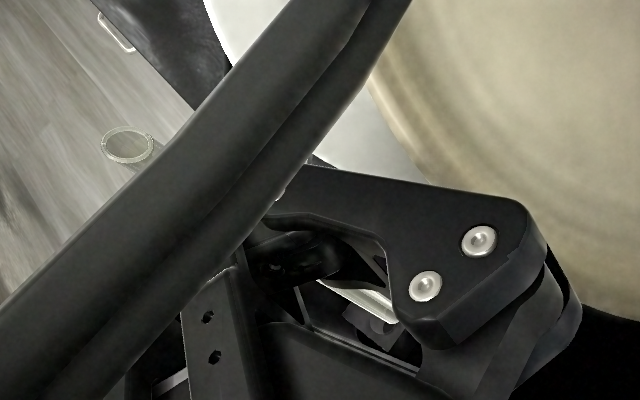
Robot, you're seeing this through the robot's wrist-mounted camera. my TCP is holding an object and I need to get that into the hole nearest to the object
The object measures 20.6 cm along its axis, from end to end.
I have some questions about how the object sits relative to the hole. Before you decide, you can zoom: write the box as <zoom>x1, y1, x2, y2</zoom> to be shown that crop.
<zoom>340, 260, 440, 360</zoom>
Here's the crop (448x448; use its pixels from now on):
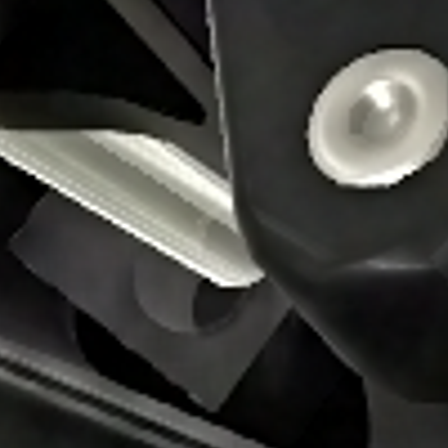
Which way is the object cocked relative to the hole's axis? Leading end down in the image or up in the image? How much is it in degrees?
up, 1°
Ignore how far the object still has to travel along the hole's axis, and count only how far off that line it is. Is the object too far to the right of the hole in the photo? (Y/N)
Y
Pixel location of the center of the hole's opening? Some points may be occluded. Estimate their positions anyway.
(192, 272)
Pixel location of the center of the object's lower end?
(237, 242)
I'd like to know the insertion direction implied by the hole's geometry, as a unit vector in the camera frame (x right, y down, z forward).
[0.41, 0.36, 0.84]
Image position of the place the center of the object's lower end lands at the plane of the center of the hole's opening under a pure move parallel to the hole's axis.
(258, 257)
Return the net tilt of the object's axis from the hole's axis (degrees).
1°
